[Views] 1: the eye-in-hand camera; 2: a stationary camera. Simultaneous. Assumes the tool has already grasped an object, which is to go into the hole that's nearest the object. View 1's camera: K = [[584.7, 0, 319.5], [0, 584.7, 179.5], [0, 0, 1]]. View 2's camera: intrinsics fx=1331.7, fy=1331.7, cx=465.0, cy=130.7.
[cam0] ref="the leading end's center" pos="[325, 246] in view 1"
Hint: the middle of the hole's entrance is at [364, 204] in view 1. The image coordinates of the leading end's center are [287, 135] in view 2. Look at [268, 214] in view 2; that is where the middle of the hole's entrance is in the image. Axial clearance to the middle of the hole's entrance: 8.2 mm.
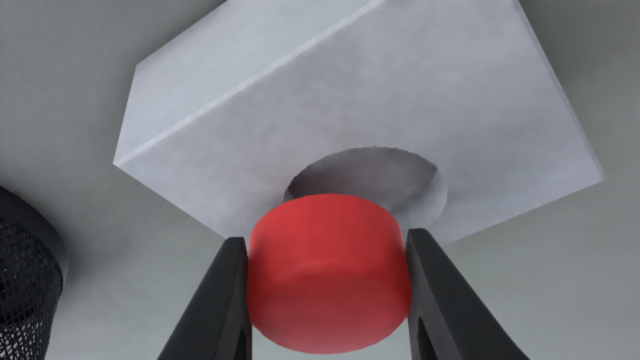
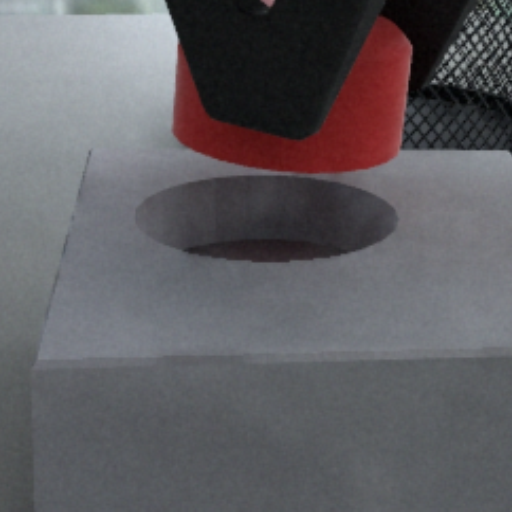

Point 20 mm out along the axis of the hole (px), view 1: [376, 290]
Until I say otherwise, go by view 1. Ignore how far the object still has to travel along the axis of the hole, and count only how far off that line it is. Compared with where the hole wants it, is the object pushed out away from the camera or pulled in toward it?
Pushed out
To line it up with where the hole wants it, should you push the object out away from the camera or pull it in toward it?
Pull in
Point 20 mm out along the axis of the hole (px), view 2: [271, 62]
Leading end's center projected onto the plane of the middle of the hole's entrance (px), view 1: [323, 214]
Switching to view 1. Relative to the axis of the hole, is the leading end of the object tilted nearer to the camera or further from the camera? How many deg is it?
Further, 4°
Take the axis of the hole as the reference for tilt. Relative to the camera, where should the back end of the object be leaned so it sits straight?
Away from the camera
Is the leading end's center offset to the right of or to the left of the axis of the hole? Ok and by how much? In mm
Left, 9 mm
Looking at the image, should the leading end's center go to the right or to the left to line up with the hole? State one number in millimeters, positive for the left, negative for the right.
-9
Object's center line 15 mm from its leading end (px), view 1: [330, 312]
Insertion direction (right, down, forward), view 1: [-0.06, -0.75, 0.66]
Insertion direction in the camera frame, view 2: [-0.06, 0.96, 0.26]
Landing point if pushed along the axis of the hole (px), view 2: [285, 193]
